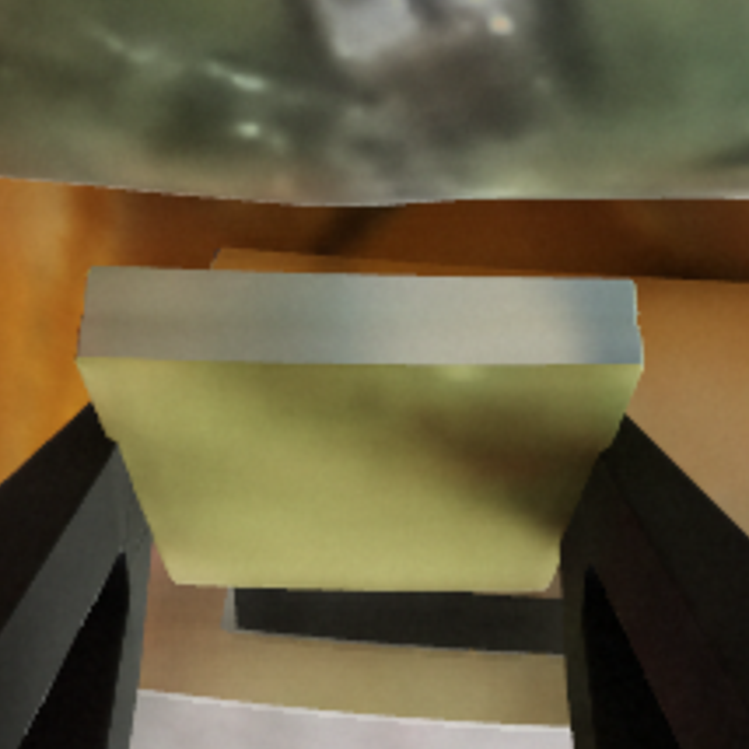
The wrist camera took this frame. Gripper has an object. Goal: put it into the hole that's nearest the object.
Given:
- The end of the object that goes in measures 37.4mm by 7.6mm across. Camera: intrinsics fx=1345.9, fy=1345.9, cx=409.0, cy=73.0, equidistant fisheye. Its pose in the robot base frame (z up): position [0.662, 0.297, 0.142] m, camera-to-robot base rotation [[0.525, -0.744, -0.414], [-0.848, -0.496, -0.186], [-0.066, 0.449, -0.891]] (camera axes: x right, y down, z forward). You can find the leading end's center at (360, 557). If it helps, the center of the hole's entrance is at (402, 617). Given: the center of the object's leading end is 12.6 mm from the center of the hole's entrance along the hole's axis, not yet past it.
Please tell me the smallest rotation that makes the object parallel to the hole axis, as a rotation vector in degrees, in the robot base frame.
[-12, 21, 1]

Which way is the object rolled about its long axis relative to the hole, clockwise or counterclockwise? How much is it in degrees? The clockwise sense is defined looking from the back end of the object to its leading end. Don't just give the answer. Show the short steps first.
Across its leading end, its midline runs from (174, 550) to (546, 558)
Matched to the hole, that would run from (176, 536) to (546, 572)
So it's rolled about 5° counterclockwise
Final answer: 5° counterclockwise

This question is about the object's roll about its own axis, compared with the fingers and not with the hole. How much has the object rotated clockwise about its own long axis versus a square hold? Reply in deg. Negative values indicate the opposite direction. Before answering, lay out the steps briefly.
Across its leading end, its midline runs from (174, 550) to (546, 558)
Square in the fingers, that would run from (174, 550) to (546, 558)
So it's rolled about 0°
Final answer: 0

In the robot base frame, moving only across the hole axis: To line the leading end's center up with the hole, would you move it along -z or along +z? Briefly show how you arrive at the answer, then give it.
Move right ≈ 4.6 mm, along [0.49, -0.87, -0.05]
Move farther from the camera ≈ 2.8 mm, along [-0.02, 0.04, -1.00]
z: 4.6 × -0.05 + 2.8 × -1.0 = -3.0 mm
Final answer: -z

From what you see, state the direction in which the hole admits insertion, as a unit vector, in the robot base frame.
[-0.87, -0.49, 0.00]

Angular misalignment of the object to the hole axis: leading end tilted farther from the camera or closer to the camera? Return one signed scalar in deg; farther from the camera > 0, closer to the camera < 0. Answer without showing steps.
+25

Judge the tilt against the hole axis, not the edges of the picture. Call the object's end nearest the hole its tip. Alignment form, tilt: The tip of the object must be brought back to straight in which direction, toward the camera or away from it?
The tip must be brought back 25° toward the camera.

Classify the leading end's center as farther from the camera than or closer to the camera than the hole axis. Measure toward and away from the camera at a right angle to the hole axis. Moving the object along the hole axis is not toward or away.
Closer

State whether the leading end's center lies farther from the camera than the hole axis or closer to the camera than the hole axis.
Closer
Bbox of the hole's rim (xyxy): [218, 571, 582, 659]
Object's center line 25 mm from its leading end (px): (361, 466)
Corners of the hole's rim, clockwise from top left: (231, 571), (580, 598), (582, 659), (218, 630)
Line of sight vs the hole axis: 40°
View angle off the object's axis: 18°
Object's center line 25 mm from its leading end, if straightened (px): (365, 367)
